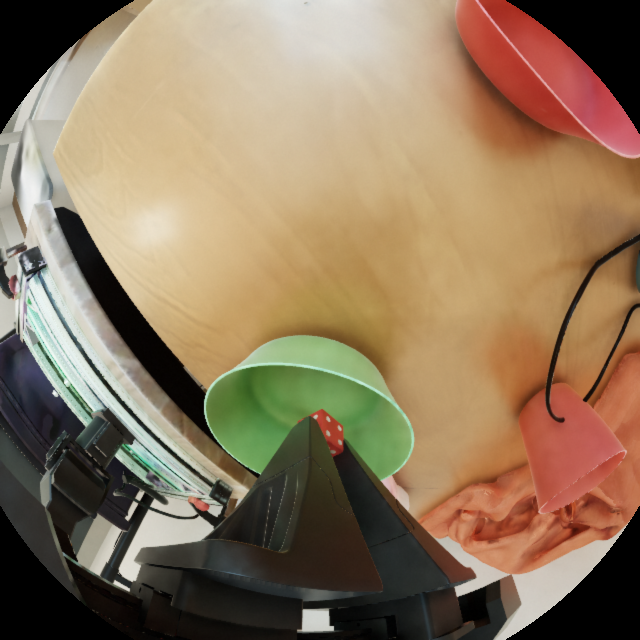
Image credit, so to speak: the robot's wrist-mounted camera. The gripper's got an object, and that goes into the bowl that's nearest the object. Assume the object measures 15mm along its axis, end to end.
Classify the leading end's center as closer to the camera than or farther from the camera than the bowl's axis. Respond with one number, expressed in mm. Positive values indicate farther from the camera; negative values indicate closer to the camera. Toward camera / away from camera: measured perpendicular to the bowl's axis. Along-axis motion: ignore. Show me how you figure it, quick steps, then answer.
Leading end at (320, 423), bowl at (303, 446)
Gap along the axis ≈ 7.7 mm
Pushed straight in, it lands at (323, 410)
Its miss has a component of 38.9 px closer to the camera
Scale that way ≈ 1.12 px/mm
Offset = 38.9 / 1.12 = 34.7 mm
Final answer: -34.7
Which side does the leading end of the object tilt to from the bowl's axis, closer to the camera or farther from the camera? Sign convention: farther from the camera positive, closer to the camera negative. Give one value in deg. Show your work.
Leading end at (320, 423)
10 mm back along its center line: (319, 441)
If it were straight, that would be at (316, 441)
The difference has a component of 0.7 px closer to the camera
At about 1.31 px/mm, that's 0.7 / 1.31 = 0.5 mm
Its tail end leans asin(0.5 / 10) = 3° that way, so its leading end points farther from the camera
Final answer: 3
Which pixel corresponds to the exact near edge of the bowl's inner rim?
(318, 368)
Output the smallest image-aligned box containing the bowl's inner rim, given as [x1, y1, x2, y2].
[205, 364, 411, 489]
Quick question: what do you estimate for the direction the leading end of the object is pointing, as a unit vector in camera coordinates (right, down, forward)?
[0.06, -0.44, 0.90]
